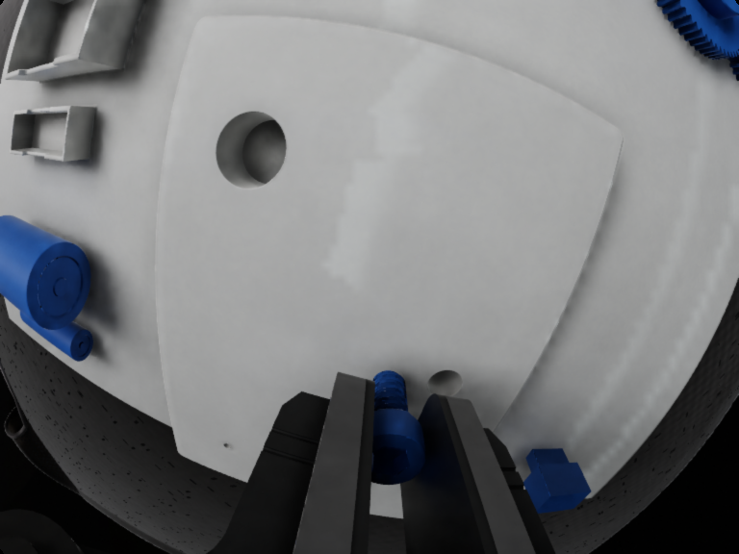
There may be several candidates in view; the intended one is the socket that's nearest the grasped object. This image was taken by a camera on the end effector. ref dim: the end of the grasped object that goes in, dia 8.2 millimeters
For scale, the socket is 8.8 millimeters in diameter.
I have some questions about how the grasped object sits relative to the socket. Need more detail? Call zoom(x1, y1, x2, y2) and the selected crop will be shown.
zoom(250, 294, 510, 554)
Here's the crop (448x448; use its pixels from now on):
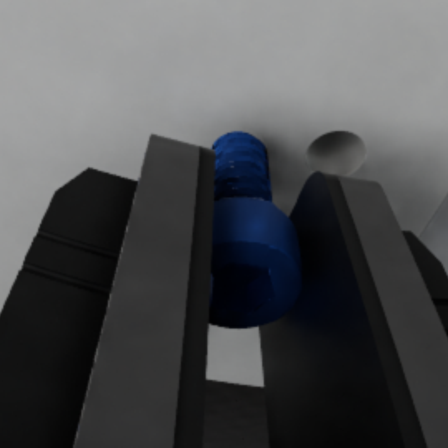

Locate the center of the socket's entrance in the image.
[336, 155]

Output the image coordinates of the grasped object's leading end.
[239, 155]

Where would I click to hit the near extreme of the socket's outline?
[335, 132]

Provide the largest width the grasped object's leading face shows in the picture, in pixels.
57 px

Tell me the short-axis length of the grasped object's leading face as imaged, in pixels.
49 px

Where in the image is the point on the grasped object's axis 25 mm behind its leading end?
[239, 268]

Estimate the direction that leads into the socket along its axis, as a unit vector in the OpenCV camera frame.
[0.07, -0.34, 0.94]

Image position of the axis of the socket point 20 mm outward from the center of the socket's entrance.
[356, 255]

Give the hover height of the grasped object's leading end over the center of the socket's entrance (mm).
2 mm

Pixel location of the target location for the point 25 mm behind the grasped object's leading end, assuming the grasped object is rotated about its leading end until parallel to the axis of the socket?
[234, 294]

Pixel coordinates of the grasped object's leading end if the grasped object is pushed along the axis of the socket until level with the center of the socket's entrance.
[239, 146]

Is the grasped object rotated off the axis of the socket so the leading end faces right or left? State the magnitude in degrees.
left, 2°

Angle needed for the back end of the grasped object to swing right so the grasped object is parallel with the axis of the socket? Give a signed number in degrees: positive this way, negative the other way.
-2

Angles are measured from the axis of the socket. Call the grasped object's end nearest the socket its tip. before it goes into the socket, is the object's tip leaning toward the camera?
no

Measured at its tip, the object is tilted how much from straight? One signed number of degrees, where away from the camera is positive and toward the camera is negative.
+9°

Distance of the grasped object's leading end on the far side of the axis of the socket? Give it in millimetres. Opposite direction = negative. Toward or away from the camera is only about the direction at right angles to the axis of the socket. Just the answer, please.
-4

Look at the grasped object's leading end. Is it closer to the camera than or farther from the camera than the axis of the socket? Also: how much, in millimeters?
closer, 4 mm

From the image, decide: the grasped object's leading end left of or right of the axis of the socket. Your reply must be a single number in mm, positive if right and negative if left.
-14

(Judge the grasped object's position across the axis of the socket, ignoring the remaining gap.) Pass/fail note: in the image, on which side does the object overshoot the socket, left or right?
Left
